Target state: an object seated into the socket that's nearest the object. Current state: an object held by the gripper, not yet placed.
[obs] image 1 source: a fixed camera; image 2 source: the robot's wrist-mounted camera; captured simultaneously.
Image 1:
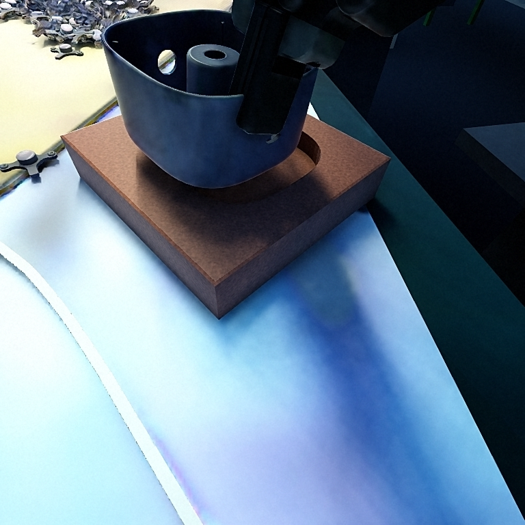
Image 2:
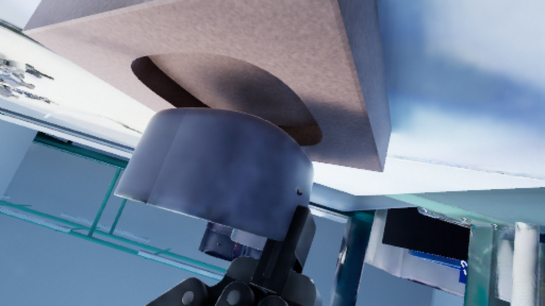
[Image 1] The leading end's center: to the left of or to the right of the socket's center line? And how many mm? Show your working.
Leading end at (214,137), socket at (238,147)
Gap along the axis ≈ 10.9 mm
Pushed straight in, it lands at (216,155)
Its miss has a component of 23.0 px to the left
Scale that way ≈ 1.75 px/mm
Offset = 23.0 / 1.75 = 13.1 mm
Final answer: 13.1 mm left
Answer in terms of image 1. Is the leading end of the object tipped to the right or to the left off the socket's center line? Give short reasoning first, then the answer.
Leading end at (214,137)
30 mm back along its center line: (214,78)
If it were straight, that would be at (210,78)
The difference has a component of 4.1 px to the right
At about 2.19 px/mm, that's 4.1 / 2.19 = 1.9 mm
Its rear end leans asin(1.9 / 30) = 4° that way, so its leading end points to the left
Final answer: Left
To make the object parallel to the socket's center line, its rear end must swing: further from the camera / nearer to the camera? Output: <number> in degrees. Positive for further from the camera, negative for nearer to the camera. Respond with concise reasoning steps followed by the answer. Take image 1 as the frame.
If it were straight, the object would be seen about 59° from end-on
It's seen about 58° from end-on
Its rear end leans 59 - 58 = 1° nearer to the camera, so its leading end points further from the camera
Final answer: 1
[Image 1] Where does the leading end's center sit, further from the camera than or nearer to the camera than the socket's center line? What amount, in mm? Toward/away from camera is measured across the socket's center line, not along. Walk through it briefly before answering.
Image 1: leading end at (214,137), socket at (238,147)
Image 2: leading end at (239,142), socket at (232,110)
Let g be the gap along the axis, d the offset away from image 1's camera, and s the offset to the right in image 1
s ≈ -13.1 mm
In image 1 it looks 4.3 mm out along the axis: 0.84 g + 0.54 d + 0.02 s = 4.3
In image 2 it looks 9.1 mm across the axis (right is positive): -1.0 d - 0.05 s = 9.1
Solving: g = 10.9 mm, d = -8.4 mm
Final answer: 8.4 mm nearer
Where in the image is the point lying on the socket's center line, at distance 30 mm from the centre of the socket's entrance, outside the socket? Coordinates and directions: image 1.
(238,94)
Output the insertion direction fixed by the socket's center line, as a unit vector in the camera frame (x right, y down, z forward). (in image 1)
[-0.06, 0.61, 0.79]
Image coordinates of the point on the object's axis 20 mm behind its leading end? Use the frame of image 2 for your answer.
(227,177)
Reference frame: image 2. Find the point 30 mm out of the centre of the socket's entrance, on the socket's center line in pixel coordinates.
(211,167)
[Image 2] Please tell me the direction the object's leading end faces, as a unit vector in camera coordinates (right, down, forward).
[0.26, -0.92, 0.30]
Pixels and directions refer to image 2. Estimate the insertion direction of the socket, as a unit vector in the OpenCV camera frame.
[0.28, -0.93, 0.24]
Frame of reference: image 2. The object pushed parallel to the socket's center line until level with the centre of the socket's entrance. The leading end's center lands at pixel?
(245,123)
